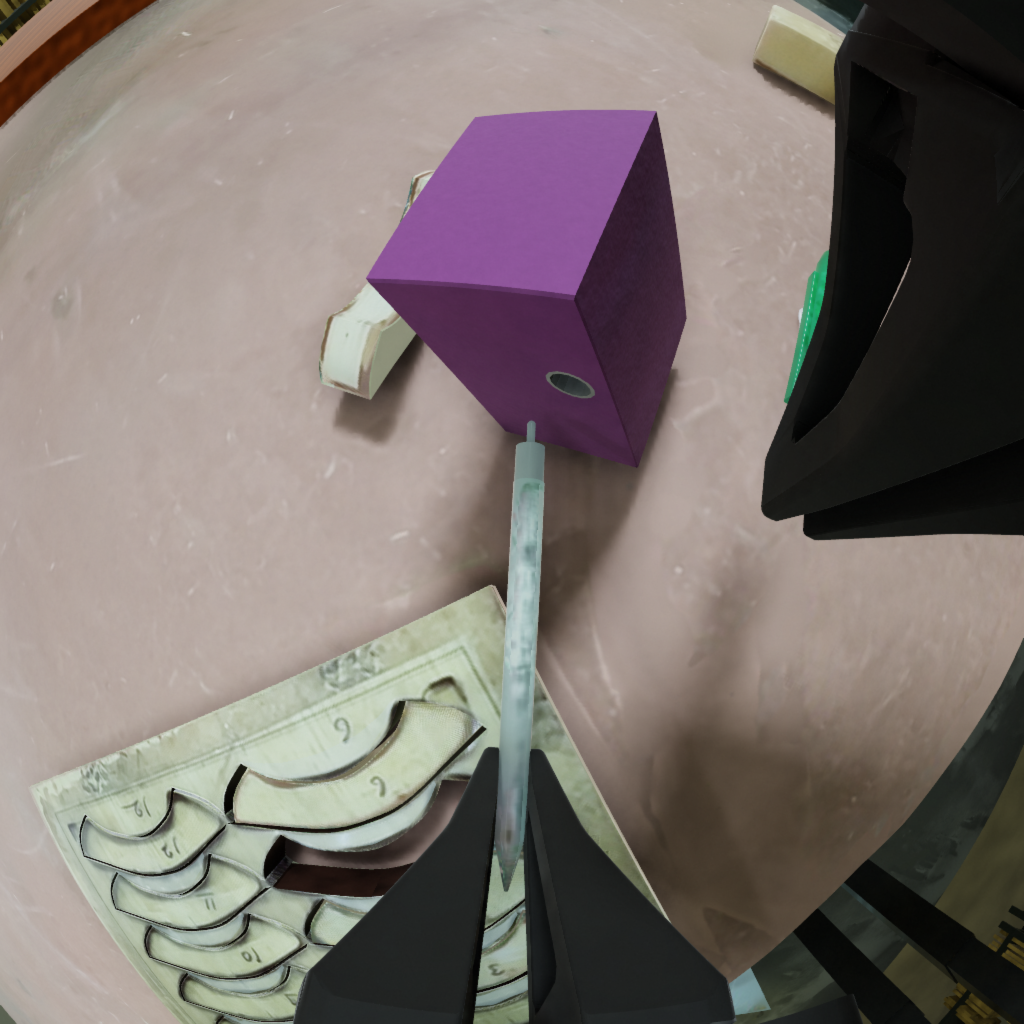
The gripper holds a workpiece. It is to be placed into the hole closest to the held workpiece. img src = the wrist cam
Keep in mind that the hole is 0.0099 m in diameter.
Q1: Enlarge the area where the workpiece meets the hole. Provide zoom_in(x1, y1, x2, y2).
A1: zoom_in(420, 310, 650, 540)
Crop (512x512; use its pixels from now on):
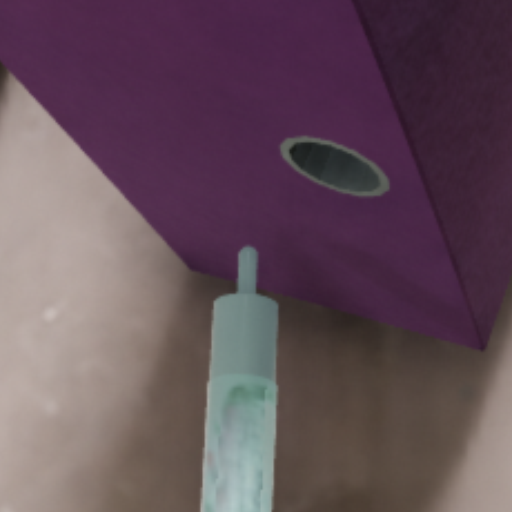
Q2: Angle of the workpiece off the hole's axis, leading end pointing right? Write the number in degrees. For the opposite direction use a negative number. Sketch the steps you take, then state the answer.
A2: Leading end at (248, 246)
20 mm back along its center line: (240, 415)
If it were straight, that would be at (182, 406)
The difference has a component of 56.9 px right
At about 9.09 px/mm, that's 56.9 / 9.09 = 6.3 mm
Its rear end leans asin(6.3 / 20) = 18° that way, so its leading end points left
Final answer: -18
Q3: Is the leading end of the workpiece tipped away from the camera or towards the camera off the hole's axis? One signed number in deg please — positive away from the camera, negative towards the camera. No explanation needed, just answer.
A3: 8
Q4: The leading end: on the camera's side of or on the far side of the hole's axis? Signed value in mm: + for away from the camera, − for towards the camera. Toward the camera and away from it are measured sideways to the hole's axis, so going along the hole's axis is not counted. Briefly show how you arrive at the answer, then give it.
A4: Leading end at (248, 246), hole at (334, 167)
Gap along the axis ≈ 6.0 mm
Pushed straight in, it lands at (267, 201)
Its miss has a component of 56.3 px away from the camera
Scale that way ≈ 3.28 px/mm
Offset = 56.3 / 3.28 = 17.2 mm
Final answer: 17.2
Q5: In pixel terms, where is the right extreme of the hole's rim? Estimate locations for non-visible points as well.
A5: (379, 186)
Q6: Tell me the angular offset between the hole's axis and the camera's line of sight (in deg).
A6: 67 degrees
